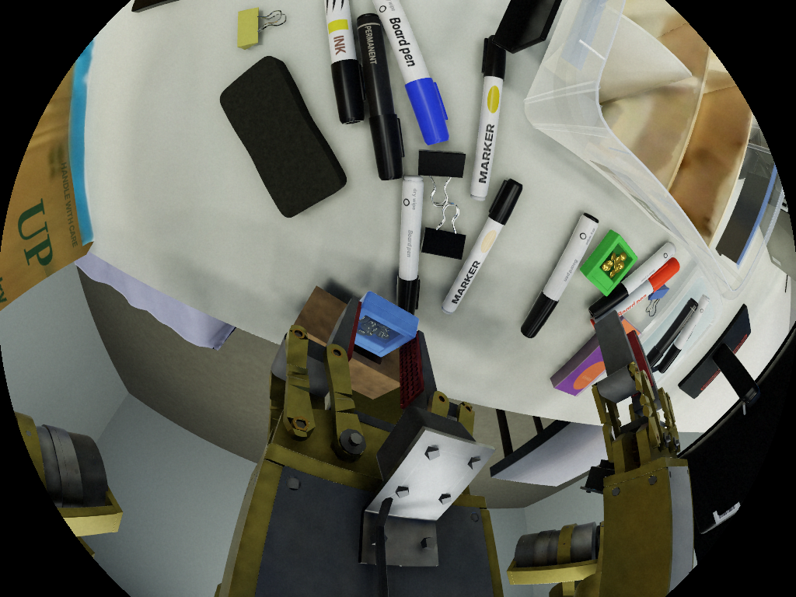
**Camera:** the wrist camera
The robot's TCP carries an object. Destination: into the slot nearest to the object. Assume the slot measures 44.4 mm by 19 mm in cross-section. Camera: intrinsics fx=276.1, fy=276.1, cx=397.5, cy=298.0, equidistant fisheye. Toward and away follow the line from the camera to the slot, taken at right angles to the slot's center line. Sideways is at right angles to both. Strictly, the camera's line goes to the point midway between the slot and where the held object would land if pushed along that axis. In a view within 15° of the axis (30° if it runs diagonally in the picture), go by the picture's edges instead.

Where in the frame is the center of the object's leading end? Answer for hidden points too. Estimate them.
(362, 338)
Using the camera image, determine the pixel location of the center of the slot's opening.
(360, 344)
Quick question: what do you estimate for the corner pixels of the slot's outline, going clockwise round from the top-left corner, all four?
(341, 322), (385, 347), (380, 365), (334, 340)
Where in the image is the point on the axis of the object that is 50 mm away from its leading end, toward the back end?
(389, 315)
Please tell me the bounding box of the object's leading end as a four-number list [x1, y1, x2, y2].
[335, 318, 386, 358]
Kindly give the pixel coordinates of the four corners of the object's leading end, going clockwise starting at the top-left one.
(343, 318), (386, 341), (381, 358), (335, 334)
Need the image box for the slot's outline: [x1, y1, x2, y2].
[334, 322, 385, 365]
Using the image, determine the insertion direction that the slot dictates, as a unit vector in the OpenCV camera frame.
[-0.55, 0.51, 0.66]
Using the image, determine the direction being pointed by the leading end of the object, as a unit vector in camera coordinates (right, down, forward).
[-0.49, 0.43, 0.76]
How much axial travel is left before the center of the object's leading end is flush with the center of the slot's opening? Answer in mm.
2.7 mm
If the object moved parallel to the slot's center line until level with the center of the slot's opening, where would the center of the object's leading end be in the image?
(360, 339)
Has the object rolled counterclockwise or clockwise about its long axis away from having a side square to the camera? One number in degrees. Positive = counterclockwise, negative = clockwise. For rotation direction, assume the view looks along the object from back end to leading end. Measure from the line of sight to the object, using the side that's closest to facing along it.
27
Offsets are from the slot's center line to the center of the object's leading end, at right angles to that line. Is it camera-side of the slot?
No.
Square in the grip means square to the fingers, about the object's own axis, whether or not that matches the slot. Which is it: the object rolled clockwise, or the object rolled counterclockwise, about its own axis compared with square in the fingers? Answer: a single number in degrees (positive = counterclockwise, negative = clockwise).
-1
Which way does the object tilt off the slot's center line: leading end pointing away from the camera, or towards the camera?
away
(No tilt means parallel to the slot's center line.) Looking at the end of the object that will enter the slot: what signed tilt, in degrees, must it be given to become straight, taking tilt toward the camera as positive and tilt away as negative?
8°
